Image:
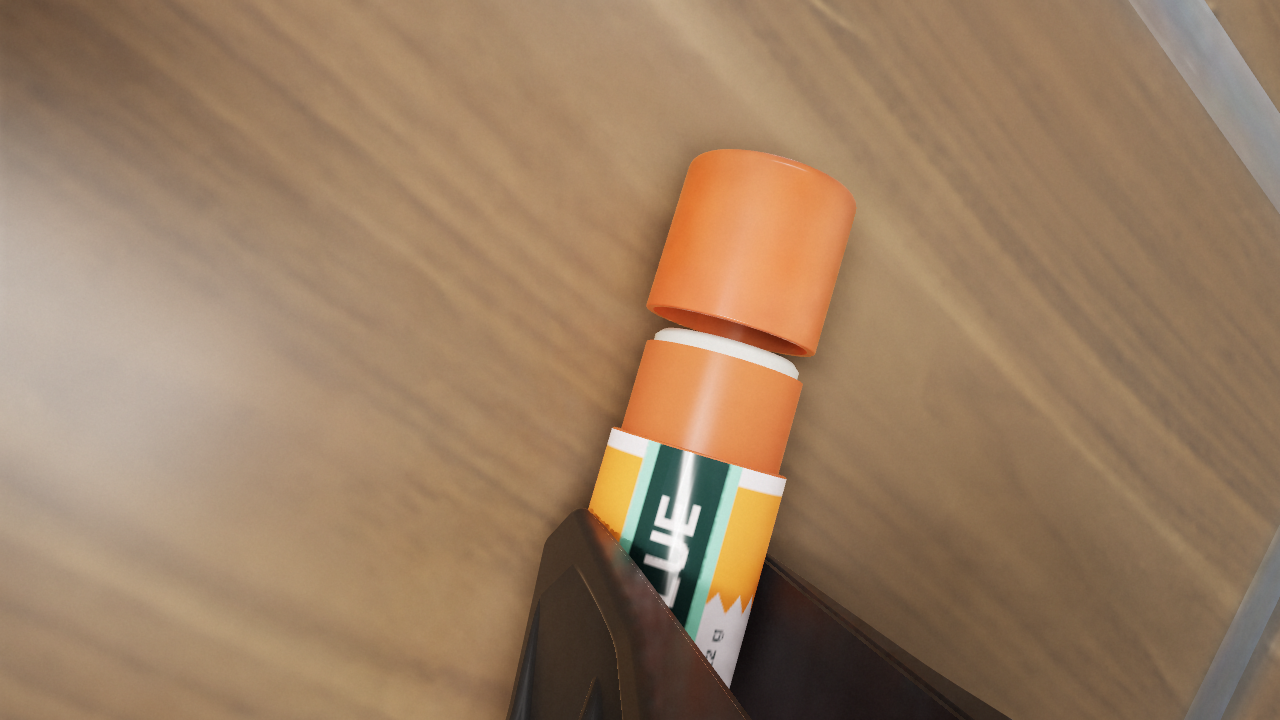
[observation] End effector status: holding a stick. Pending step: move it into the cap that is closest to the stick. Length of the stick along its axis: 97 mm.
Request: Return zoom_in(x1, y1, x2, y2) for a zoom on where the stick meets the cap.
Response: zoom_in(530, 210, 960, 640)
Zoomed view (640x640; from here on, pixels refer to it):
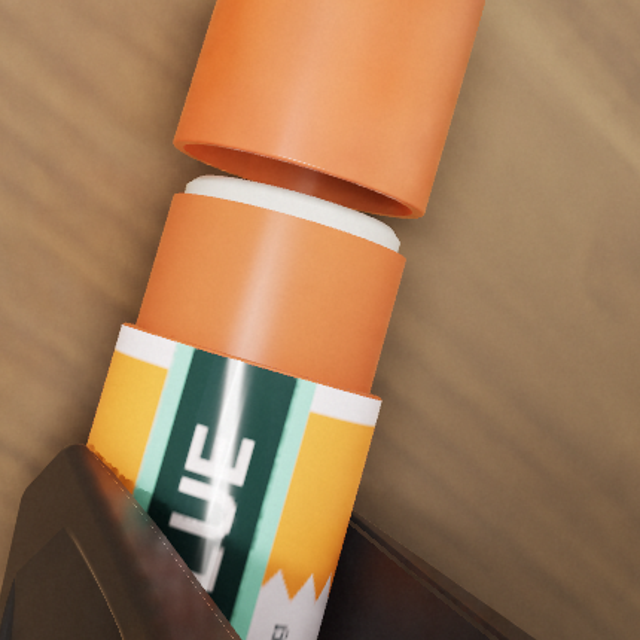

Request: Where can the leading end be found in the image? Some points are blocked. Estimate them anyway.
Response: (294, 205)

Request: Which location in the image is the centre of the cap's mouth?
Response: (296, 181)

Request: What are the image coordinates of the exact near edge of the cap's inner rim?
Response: (300, 166)

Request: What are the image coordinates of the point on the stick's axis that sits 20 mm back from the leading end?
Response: (241, 392)

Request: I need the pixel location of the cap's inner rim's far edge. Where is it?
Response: (292, 193)

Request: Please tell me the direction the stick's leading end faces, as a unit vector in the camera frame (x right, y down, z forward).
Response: [0.28, -0.96, 0.08]

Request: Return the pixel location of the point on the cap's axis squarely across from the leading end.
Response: (288, 205)

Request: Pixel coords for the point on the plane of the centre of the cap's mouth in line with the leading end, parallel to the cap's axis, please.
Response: (302, 180)

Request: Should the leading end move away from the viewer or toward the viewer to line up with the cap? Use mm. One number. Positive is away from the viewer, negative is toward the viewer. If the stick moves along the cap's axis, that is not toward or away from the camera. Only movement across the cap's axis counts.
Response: 2.0

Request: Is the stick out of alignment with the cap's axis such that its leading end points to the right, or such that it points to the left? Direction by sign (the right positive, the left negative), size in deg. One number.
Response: -1

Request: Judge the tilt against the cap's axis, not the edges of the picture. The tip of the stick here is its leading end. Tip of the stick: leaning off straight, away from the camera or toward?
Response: Away
